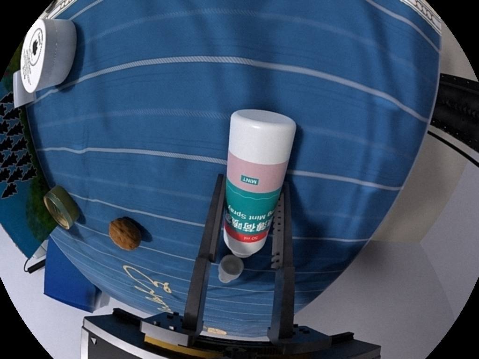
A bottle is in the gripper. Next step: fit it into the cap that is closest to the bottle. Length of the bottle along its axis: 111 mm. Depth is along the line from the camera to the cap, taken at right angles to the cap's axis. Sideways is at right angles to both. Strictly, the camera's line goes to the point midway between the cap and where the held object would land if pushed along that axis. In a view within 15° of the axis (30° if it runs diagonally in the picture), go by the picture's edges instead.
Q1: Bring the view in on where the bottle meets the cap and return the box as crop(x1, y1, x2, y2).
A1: crop(200, 150, 340, 290)
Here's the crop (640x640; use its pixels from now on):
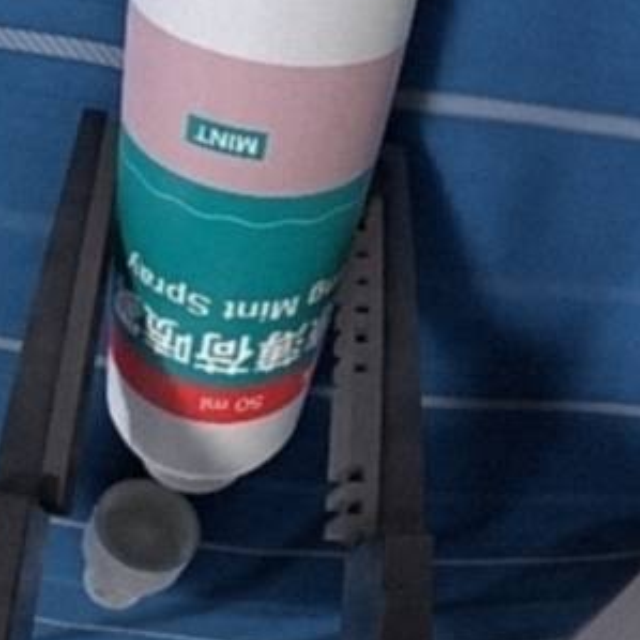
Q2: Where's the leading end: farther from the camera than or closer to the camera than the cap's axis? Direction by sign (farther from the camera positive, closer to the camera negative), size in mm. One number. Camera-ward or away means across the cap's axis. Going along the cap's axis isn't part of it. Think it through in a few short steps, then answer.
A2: Leading end at (193, 448), cap at (148, 524)
Gap along the axis ≈ 35.2 mm
Pushed straight in, it lands at (145, 530)
Its miss has a component of 5.9 px closer to the camera
Scale that way ≈ 3.71 px/mm
Offset = 5.9 / 3.71 = 1.6 mm
=> -1.6
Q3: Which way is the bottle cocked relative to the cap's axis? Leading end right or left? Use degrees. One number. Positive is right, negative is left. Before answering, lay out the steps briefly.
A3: Leading end at (193, 448)
50 mm back along its center line: (228, 257)
If it were straight, that would be at (293, 266)
The difference has a component of 61.6 px left
At about 6.67 px/mm, that's 61.6 / 6.67 = 9.2 mm
Its back end leans asin(9.2 / 50) = 11° that way, so its leading end points right
=> 11
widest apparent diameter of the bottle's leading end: 108 px
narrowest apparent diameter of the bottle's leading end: 86 px
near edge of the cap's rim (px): (126, 560)
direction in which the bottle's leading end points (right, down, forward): [-0.09, 0.83, 0.55]
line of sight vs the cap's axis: 32°
